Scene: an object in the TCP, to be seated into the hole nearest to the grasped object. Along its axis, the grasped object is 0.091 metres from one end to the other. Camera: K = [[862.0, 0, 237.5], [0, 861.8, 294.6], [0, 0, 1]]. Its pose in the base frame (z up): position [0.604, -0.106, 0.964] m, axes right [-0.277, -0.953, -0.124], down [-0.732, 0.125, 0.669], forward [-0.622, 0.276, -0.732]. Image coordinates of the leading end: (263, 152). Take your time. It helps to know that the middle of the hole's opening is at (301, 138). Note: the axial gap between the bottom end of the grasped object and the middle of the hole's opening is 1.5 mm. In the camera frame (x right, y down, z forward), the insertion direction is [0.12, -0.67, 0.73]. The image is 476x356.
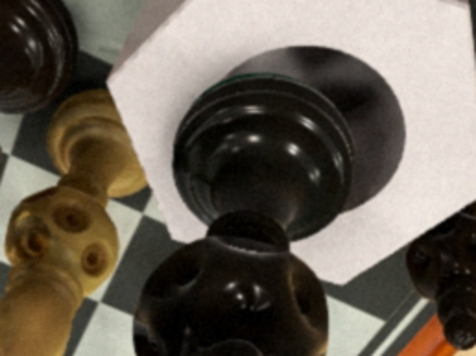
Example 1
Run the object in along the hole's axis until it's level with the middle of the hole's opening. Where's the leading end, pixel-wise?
(264, 147)
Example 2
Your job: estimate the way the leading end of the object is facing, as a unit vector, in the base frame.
[0.00, 0.01, -1.00]
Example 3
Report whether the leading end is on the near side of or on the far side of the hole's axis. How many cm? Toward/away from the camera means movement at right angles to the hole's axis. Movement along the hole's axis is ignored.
0.30 cm to the far side
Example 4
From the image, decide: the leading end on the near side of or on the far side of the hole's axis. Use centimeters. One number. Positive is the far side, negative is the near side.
0.30
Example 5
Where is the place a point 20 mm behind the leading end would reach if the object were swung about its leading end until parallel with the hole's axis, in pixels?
(251, 221)
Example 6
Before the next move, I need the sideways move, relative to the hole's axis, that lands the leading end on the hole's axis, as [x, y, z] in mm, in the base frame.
[0.5, -6.8, 0.0]
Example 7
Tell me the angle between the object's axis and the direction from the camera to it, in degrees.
33
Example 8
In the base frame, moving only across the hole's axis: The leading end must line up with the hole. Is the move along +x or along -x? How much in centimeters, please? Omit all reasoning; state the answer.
0.05 cm +x
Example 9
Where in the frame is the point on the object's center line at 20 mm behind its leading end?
(251, 220)
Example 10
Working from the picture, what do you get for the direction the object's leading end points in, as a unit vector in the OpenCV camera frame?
[0.12, -0.67, 0.74]
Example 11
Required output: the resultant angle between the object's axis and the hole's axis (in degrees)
0
